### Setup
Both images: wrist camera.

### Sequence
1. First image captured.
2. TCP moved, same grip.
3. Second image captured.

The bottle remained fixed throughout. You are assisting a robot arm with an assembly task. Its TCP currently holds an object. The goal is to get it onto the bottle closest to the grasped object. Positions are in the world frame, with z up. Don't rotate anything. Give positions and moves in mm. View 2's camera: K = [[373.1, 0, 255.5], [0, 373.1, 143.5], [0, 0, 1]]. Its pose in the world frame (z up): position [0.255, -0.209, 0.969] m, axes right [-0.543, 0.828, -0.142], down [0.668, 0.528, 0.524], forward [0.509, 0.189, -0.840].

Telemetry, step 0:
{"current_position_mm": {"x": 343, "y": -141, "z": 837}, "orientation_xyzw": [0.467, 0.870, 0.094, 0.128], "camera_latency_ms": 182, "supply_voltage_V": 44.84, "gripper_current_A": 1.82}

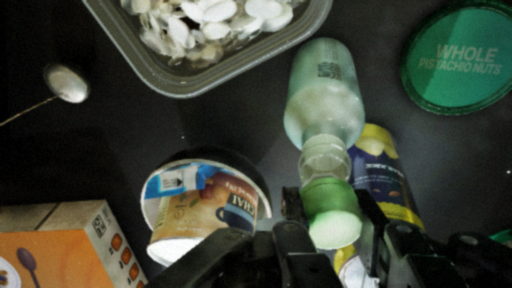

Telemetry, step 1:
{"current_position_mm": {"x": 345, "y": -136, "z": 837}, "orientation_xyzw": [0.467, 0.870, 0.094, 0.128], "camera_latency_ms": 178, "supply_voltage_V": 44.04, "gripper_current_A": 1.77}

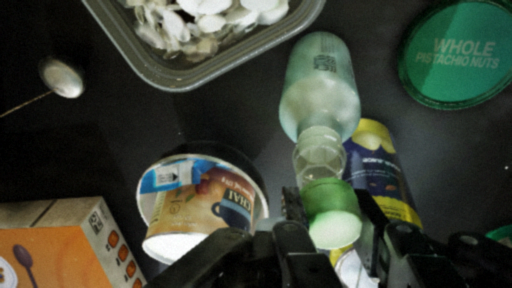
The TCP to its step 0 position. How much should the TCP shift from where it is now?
{"x": -2, "y": -5, "z": 0}
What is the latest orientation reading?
[0.467, 0.870, 0.094, 0.128]
